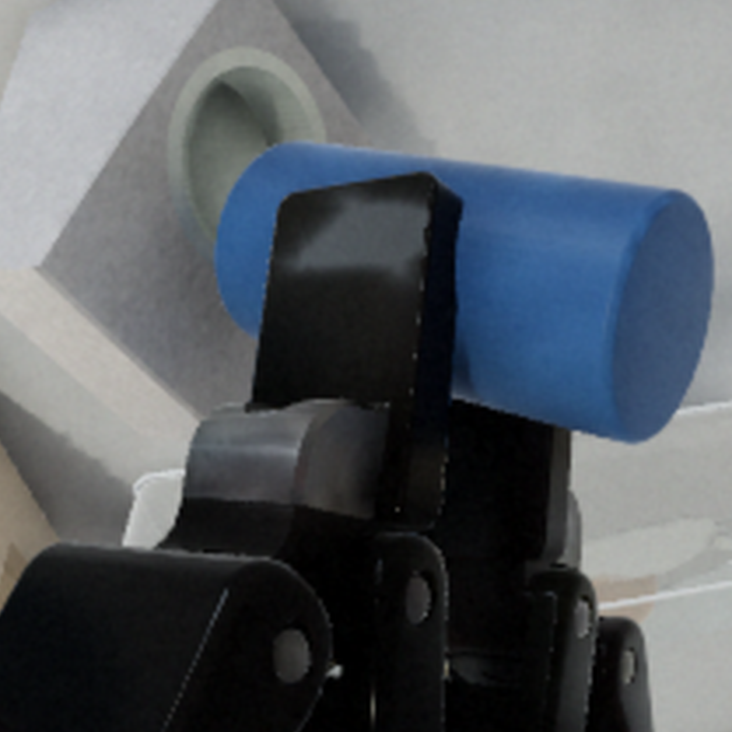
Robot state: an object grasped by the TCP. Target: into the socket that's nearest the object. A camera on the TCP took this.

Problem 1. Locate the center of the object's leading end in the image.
[286, 242]

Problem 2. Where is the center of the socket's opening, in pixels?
[254, 164]

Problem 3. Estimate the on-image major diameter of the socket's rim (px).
197 px

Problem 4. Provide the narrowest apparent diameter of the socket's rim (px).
135 px

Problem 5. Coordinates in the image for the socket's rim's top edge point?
[249, 66]

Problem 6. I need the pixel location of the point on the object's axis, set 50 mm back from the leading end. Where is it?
[607, 307]

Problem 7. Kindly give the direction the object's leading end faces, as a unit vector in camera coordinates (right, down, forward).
[-0.82, -0.15, 0.55]

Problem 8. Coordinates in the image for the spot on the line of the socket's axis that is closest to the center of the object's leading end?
[302, 159]

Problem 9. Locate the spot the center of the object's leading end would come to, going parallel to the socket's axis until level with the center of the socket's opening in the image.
[239, 243]

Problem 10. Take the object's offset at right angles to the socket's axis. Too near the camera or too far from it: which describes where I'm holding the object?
Too near the camera.

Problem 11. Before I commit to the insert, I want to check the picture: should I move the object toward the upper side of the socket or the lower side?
Move it toward the upper side in the picture.

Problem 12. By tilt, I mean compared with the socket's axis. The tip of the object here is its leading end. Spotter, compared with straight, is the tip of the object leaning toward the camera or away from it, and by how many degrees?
Away from the camera, 2°

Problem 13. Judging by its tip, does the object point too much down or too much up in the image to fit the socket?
up
